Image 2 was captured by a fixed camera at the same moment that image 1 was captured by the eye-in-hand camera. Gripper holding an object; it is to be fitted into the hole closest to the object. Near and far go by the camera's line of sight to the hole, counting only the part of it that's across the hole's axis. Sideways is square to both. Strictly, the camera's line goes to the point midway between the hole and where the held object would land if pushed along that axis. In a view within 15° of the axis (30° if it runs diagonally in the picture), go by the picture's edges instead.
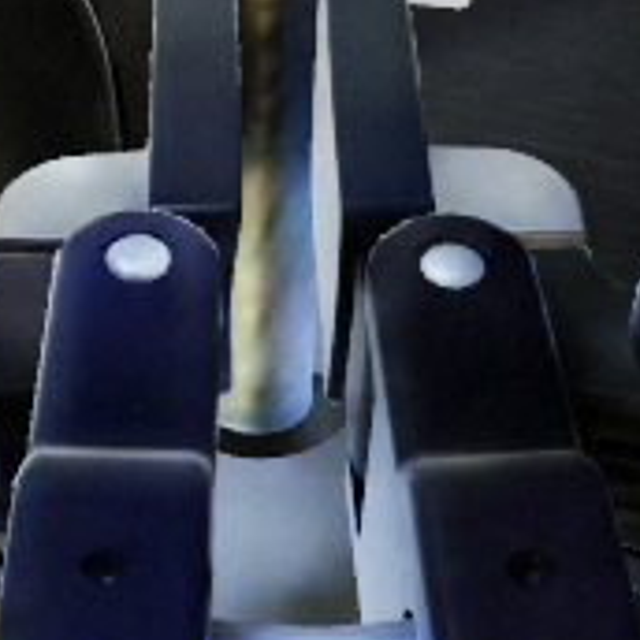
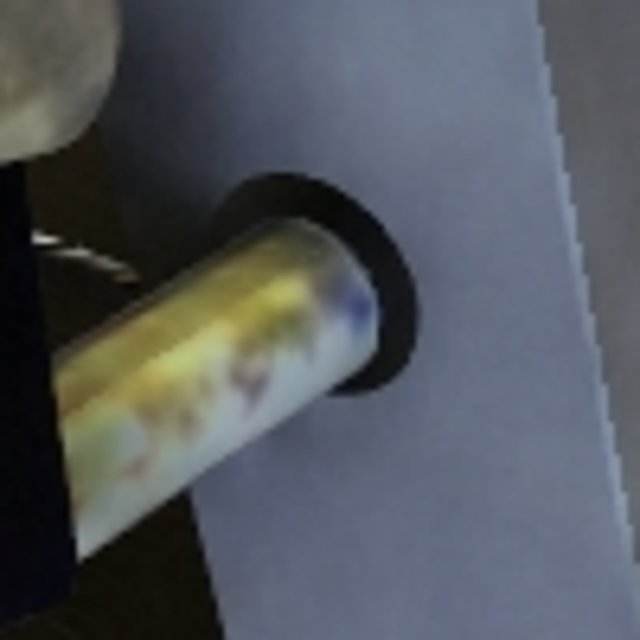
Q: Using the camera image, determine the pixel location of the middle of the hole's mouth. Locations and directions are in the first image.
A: (273, 412)

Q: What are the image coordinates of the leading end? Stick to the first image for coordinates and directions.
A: (255, 408)

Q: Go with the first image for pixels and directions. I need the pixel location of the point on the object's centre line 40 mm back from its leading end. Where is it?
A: (269, 61)

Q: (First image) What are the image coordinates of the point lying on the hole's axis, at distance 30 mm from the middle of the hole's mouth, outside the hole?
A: (230, 162)

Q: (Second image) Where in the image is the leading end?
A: (322, 288)

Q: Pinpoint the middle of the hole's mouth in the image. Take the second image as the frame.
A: (311, 285)

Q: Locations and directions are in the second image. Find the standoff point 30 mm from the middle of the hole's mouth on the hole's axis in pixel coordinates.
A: (37, 519)

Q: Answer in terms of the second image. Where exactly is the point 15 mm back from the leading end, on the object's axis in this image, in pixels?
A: (159, 395)

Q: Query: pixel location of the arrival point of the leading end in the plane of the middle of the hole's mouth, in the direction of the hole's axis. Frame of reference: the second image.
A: (330, 280)

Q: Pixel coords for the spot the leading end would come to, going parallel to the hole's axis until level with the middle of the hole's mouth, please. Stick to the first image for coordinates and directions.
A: (257, 416)

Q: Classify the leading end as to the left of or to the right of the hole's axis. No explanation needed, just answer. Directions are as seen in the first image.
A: left

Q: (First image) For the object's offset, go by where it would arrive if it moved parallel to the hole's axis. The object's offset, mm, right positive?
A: -1.7 mm

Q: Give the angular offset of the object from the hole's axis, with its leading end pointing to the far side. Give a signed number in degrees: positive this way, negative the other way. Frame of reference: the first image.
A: 1

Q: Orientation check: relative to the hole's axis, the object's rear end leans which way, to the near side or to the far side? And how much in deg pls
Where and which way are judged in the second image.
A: far side, 8°

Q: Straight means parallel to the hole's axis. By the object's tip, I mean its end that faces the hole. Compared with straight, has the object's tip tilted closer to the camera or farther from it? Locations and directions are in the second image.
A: Closer to the camera.
